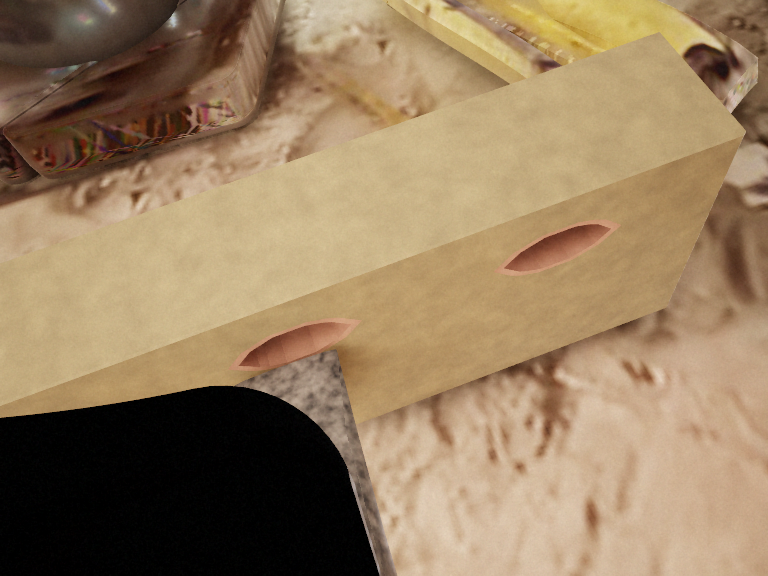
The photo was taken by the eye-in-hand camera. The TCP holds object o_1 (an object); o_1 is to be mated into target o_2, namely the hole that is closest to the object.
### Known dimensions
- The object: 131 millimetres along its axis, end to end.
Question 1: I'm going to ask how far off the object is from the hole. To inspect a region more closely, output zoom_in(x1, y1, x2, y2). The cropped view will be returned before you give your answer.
zoom_in(200, 210, 440, 450)
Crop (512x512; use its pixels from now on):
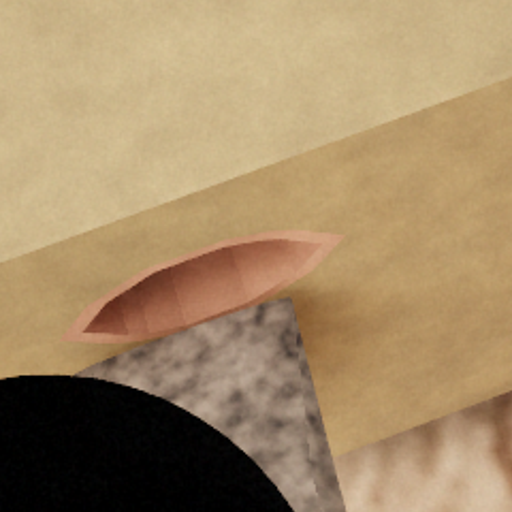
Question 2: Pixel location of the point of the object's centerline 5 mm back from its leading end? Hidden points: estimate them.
(192, 376)
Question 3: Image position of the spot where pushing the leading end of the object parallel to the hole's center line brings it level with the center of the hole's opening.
(177, 320)
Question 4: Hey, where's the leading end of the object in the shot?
(181, 335)
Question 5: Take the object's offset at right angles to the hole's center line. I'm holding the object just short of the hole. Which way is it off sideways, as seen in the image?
Left.
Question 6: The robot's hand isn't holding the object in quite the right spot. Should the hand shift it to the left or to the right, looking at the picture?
It should shift it to the right.
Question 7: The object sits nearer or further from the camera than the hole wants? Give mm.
Further, 5.1 mm.
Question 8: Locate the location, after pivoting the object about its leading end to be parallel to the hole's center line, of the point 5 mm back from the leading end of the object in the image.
(193, 377)
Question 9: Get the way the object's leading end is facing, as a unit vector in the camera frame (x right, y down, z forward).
[-0.31, -0.78, 0.55]
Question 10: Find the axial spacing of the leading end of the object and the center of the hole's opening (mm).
1.8
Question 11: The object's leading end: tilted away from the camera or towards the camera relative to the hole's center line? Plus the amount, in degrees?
2° away
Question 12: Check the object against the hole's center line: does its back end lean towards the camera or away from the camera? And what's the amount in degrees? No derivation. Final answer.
2° towards
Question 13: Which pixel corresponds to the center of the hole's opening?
(203, 287)
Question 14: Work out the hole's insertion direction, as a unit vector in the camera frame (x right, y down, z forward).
[-0.32, -0.79, 0.52]
